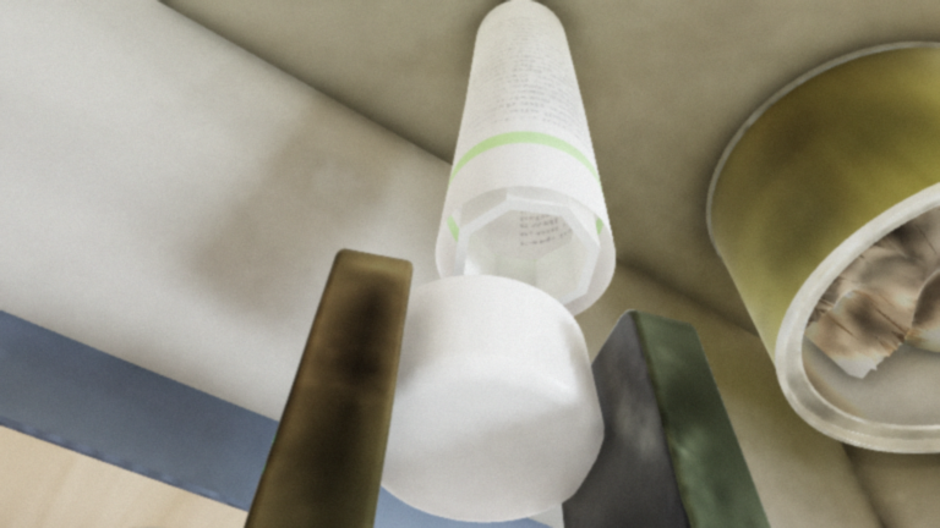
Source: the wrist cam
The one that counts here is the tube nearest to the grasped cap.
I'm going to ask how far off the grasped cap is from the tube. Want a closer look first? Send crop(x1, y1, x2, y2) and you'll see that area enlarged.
crop(260, 118, 670, 528)
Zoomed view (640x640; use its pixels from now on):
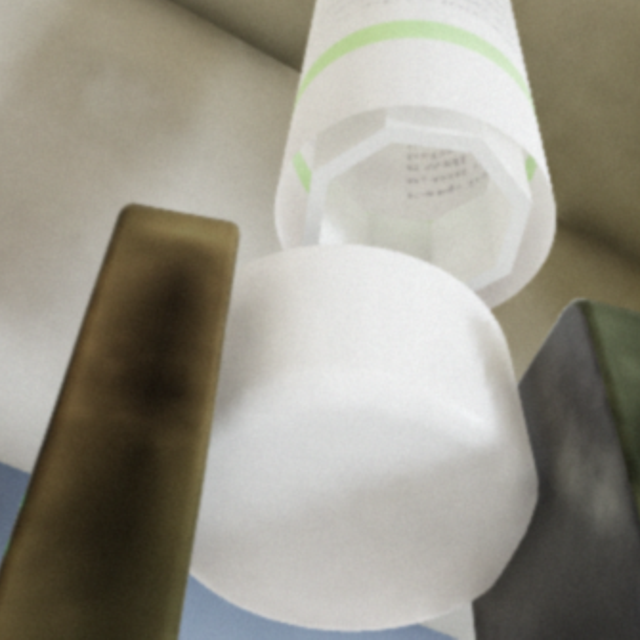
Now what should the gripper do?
Swing the grasped cap's tail end 3° to the left and 4° further from the camera, pivoting on its leading end. Shift the grasped cap 5.3 mm to the right and 3.4 mm nearer to the camera. Then slide it straight on.
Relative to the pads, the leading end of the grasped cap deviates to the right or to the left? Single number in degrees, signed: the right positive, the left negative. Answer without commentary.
+1
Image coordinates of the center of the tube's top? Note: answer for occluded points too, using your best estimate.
[414, 224]
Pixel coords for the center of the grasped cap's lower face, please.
[344, 374]
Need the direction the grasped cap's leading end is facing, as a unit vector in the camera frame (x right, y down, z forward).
[0.01, -0.55, 0.84]
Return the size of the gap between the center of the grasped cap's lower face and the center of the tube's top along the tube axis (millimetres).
14.3 mm
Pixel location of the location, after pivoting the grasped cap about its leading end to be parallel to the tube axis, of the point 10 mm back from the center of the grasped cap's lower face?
[338, 485]
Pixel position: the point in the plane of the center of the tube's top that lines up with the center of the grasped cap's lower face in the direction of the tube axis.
[351, 255]
